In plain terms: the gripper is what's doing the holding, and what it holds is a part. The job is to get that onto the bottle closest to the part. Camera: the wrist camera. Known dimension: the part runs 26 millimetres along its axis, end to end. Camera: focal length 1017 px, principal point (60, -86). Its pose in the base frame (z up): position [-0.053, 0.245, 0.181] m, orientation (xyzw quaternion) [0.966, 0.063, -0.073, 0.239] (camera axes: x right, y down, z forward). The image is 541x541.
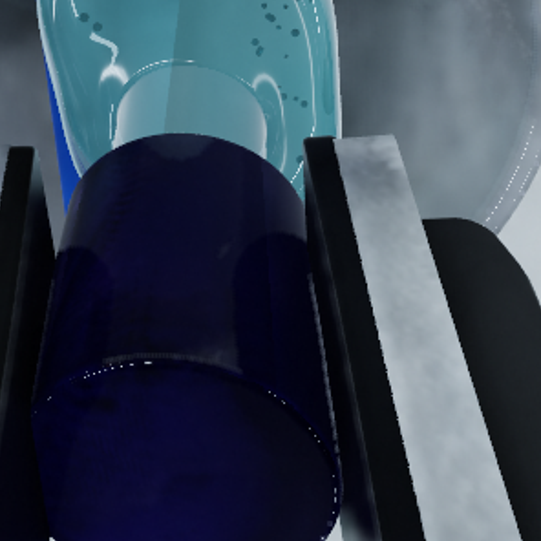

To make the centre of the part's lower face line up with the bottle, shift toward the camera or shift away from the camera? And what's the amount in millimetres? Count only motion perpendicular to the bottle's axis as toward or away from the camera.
toward, 1.9 mm
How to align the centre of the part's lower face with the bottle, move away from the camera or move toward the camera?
toward
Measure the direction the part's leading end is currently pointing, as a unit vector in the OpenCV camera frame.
[0.15, -0.39, 0.91]
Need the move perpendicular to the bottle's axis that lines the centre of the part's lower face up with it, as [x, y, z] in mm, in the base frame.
[-0.5, 1.9, 0.0]
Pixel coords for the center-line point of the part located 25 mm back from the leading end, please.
(174, 470)
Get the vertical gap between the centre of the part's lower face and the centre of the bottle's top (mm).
12.6 mm
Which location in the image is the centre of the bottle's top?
(191, 128)
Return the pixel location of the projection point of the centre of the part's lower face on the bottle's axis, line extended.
(183, 215)
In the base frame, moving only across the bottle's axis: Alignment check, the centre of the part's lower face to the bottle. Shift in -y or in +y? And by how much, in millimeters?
+y, 1.9 mm
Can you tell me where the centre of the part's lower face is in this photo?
(186, 231)
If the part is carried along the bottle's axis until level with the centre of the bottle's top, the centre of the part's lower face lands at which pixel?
(193, 143)
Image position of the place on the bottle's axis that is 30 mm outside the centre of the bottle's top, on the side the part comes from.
(169, 376)
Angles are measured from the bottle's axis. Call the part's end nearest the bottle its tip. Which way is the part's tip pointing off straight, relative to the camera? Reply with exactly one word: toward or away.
away
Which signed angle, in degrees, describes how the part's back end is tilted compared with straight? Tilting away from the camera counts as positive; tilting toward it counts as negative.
-4.2°
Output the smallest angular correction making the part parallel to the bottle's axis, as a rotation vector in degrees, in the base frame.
[4, -1, 0]
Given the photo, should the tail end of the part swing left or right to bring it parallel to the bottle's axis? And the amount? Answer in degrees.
left, 1.3°
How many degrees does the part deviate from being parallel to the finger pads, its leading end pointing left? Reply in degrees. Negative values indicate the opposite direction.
-3.5
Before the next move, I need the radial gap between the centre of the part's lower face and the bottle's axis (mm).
1.9 mm
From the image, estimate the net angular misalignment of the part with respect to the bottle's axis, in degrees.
4.4°
